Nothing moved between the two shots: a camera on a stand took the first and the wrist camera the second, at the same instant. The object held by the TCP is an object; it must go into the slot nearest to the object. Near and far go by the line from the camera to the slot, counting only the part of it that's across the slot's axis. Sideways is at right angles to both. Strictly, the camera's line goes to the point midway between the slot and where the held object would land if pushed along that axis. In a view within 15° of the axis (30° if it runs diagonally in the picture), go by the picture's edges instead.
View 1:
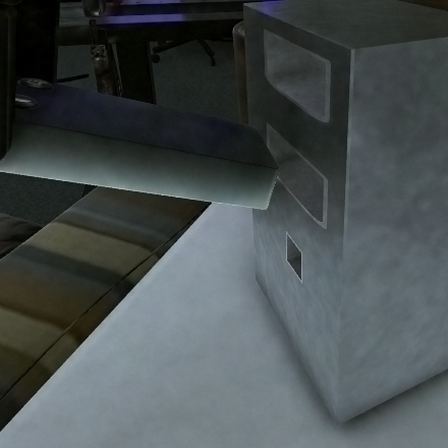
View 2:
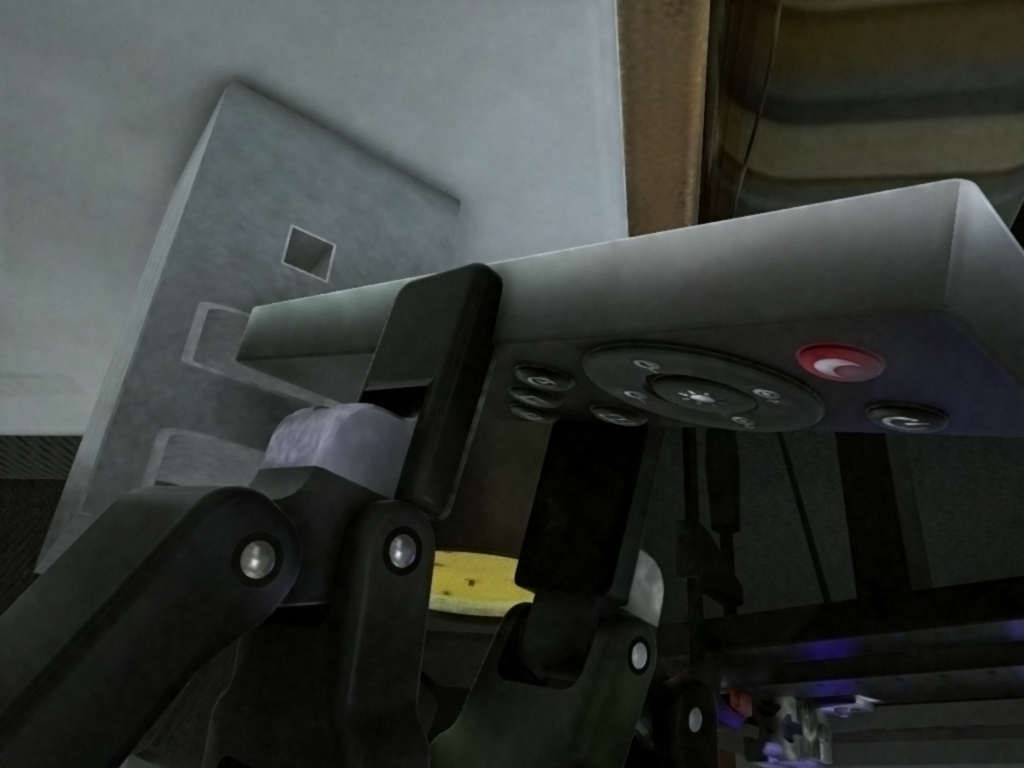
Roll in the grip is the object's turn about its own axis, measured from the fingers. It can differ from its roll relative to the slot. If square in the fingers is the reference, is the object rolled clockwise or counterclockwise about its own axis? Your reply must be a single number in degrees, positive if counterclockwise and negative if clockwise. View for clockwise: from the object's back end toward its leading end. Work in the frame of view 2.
+6.5

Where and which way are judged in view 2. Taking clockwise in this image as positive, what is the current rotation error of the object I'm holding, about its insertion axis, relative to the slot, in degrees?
-2.4°

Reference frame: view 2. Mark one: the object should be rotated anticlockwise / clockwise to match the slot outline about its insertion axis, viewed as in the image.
clockwise

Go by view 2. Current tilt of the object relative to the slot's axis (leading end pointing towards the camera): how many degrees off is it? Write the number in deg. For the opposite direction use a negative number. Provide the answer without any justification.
-12.6

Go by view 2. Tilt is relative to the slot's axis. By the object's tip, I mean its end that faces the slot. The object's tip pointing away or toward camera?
away

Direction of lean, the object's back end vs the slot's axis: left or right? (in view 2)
Right
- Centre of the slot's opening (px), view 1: (293, 172)
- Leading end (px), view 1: (261, 165)
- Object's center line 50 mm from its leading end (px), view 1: (98, 136)
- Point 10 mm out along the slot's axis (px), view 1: (264, 179)
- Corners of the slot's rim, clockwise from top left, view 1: (269, 126), (323, 178), (322, 227), (270, 167)
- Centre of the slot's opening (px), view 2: (283, 361)
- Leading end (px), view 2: (315, 361)
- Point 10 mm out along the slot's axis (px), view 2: (299, 344)
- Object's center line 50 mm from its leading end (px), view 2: (441, 353)
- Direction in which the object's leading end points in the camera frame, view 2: [-0.67, 0.01, 0.74]
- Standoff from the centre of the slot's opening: 9.2 mm
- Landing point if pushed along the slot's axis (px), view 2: (300, 375)
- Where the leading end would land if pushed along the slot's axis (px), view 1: (286, 159)

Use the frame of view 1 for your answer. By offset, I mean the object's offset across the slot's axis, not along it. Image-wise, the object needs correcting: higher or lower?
Lower

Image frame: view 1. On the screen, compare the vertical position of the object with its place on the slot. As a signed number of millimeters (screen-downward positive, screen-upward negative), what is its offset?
-4.5 mm
